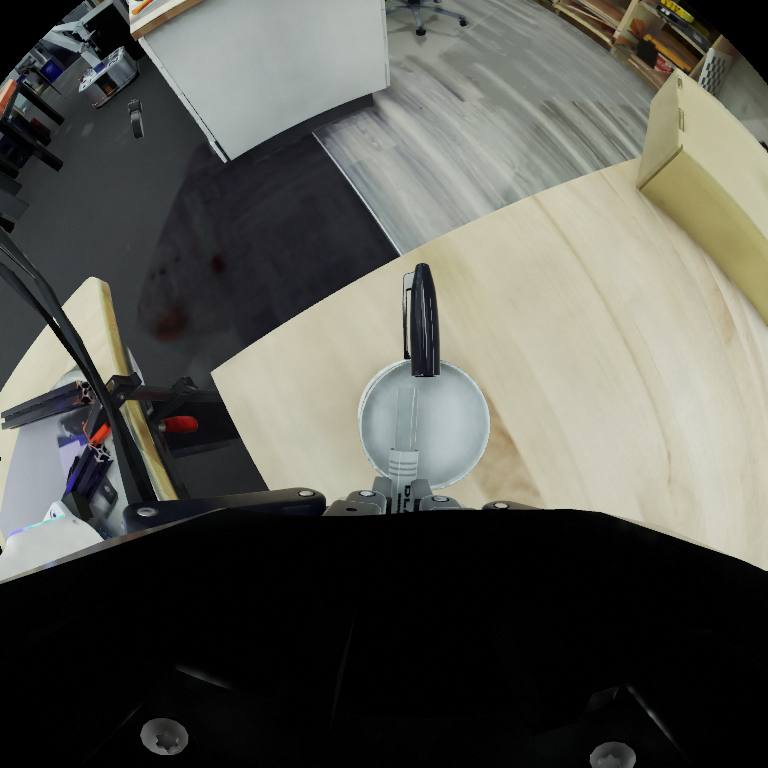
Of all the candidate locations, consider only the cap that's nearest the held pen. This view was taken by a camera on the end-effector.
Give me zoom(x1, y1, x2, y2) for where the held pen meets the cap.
zoom(360, 350, 460, 450)
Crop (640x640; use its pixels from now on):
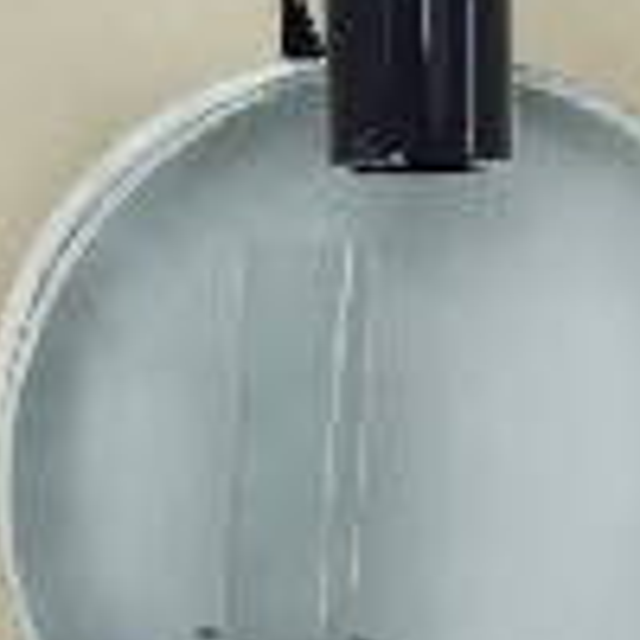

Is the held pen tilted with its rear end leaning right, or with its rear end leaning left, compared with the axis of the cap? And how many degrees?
4° left

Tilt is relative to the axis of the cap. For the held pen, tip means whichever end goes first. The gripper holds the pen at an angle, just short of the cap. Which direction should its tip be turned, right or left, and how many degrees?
Left, 4 degrees

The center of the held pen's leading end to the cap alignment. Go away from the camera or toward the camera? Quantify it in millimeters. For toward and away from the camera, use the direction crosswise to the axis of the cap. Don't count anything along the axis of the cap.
Can't tell exactly from this view: probably between 14.0 mm toward and 11.0 mm away. I'd look again from closer, or from another side.

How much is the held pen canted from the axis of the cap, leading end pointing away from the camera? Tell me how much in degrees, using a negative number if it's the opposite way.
+1

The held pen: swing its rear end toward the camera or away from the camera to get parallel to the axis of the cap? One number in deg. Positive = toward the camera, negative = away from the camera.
-1

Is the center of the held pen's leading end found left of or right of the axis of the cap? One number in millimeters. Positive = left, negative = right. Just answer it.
+7.7

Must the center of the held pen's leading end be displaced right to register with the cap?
yes

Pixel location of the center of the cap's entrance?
(421, 168)

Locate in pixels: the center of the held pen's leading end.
(308, 244)

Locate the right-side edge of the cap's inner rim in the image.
(498, 166)

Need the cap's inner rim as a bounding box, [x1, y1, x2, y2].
[345, 162, 497, 173]

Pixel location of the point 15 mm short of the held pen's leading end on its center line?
(295, 468)

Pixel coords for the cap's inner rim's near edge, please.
(423, 162)

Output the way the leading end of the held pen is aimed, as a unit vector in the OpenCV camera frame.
[0.06, -1.00, 0.06]

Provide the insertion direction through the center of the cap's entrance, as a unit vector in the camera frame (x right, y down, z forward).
[-0.01, -1.00, 0.05]

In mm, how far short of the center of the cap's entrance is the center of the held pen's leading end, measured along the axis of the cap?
5.1 mm

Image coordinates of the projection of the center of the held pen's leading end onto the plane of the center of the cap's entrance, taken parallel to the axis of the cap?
(307, 168)

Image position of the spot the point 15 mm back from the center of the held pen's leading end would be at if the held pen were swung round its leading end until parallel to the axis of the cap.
(310, 468)

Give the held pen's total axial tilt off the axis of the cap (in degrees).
4
